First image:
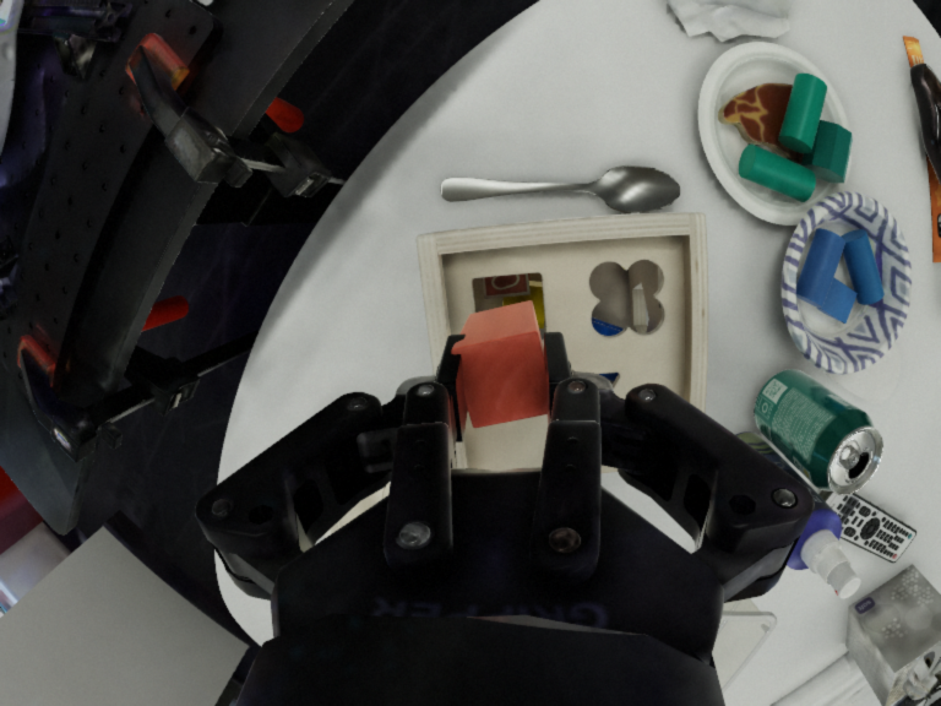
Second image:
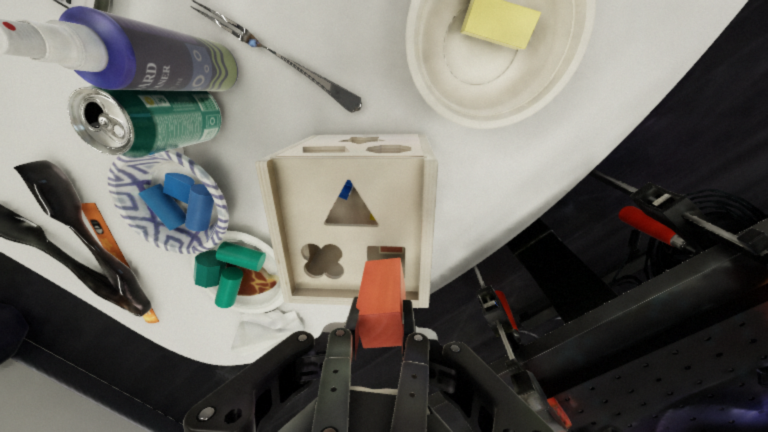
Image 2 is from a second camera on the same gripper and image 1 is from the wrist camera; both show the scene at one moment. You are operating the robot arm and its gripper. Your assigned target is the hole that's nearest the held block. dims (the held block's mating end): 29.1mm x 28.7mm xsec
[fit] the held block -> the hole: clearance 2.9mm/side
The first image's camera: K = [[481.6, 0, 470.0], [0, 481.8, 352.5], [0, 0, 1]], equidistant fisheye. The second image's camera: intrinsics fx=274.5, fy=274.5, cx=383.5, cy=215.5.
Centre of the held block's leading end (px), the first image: (508, 337)
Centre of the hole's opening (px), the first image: (509, 310)
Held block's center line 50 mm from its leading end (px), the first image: (504, 372)
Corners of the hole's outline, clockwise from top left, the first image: (471, 278), (541, 272), (547, 341), (478, 347)
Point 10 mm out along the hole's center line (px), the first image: (509, 313)
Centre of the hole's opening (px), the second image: (386, 262)
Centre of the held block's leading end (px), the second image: (385, 273)
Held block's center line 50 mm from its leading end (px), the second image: (382, 319)
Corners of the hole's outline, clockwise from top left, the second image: (366, 245), (405, 246), (404, 278), (368, 277)
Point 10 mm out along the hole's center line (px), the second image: (385, 269)
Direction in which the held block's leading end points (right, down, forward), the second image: [0.05, -0.41, 0.91]
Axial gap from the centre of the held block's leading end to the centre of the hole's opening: 0.027 m
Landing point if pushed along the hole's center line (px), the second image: (387, 255)
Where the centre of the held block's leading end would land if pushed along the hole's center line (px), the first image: (508, 325)

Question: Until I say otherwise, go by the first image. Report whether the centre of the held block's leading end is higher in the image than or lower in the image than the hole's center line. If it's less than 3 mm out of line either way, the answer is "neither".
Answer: Lower

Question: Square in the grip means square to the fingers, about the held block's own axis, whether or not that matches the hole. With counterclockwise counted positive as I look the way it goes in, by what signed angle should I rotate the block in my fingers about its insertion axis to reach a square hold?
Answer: -11°

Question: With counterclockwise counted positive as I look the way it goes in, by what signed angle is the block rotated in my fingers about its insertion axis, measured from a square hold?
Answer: 11°

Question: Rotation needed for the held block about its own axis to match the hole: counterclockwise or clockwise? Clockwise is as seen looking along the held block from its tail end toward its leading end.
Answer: Clockwise

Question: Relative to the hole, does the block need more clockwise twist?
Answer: Yes.

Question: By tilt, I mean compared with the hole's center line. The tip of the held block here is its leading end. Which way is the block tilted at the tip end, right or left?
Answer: Right

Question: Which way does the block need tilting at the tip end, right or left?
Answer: Left
